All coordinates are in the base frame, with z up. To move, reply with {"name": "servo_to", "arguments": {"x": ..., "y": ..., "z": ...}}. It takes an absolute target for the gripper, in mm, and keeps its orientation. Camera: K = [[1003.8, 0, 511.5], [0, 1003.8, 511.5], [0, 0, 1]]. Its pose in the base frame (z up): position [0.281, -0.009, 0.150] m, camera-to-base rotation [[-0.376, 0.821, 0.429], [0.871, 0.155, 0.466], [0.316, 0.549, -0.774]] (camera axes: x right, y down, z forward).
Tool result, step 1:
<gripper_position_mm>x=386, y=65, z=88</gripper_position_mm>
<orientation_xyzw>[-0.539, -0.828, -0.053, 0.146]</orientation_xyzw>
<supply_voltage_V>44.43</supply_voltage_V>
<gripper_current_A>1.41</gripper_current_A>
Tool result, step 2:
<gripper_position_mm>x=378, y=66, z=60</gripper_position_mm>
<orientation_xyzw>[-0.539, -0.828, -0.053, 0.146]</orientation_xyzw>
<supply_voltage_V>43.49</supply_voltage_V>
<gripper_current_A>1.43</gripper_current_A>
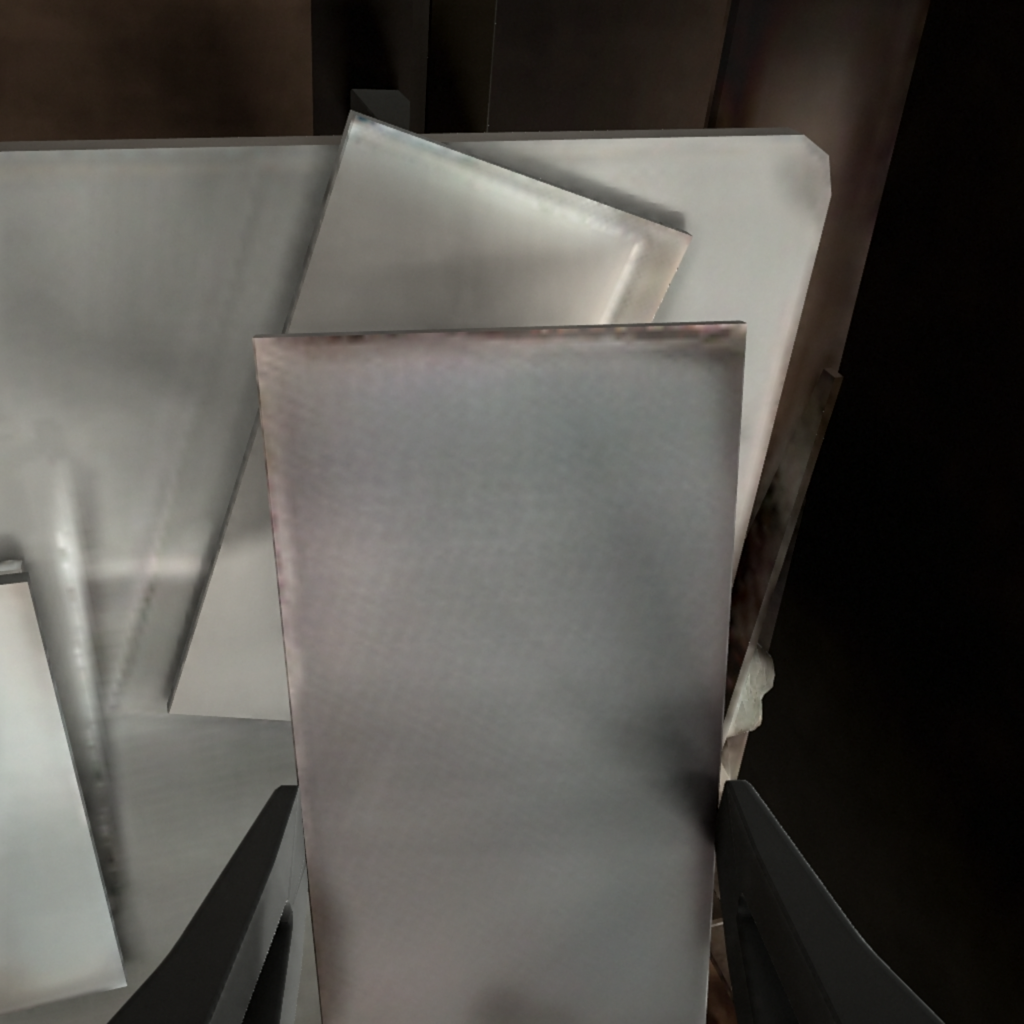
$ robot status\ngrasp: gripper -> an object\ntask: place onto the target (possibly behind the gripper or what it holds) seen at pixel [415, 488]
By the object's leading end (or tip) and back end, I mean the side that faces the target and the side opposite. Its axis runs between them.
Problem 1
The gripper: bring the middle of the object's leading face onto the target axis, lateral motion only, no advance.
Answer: {"name": "servo_to", "arguments": {"x": 371, "y": 62, "z": 60}}

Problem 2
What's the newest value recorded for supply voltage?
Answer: 43.49 V
